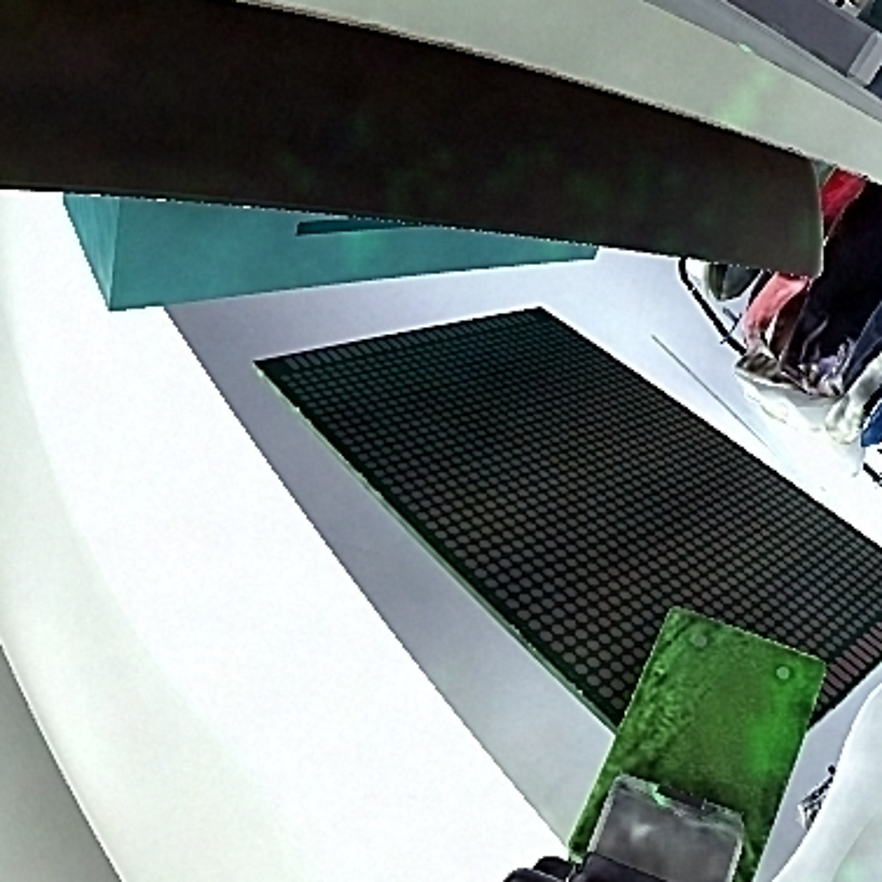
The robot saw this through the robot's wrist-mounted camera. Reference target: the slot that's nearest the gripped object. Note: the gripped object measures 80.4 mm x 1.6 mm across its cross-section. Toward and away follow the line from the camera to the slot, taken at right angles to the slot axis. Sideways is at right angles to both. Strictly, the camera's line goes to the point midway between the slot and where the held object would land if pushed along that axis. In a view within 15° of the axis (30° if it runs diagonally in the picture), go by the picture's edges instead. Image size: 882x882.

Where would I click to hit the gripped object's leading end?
[411, 332]
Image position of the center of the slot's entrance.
[438, 219]
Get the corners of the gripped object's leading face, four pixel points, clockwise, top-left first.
[252, 361], [540, 306], [539, 311], [251, 367]
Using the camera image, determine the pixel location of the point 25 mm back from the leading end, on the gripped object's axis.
[481, 388]
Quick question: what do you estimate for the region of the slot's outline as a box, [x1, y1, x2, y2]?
[295, 208, 557, 235]
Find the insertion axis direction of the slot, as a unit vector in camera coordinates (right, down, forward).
[-0.57, -0.67, 0.48]
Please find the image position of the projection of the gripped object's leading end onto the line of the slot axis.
[514, 301]
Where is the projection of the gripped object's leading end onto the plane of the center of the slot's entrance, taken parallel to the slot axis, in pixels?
[341, 243]
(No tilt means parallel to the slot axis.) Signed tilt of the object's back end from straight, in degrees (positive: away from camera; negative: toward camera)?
-5°
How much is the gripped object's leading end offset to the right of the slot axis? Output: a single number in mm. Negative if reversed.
-22.7
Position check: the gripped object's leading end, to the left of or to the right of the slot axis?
left
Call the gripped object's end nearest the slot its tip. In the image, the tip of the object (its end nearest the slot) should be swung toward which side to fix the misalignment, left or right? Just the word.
right
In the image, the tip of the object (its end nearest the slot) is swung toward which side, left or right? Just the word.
left
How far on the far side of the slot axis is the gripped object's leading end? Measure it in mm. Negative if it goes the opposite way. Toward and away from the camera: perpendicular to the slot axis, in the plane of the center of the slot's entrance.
-16.9
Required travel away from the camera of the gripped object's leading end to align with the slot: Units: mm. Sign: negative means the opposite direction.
16.9
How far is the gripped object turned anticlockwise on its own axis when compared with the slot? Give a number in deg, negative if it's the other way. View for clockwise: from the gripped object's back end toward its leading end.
0
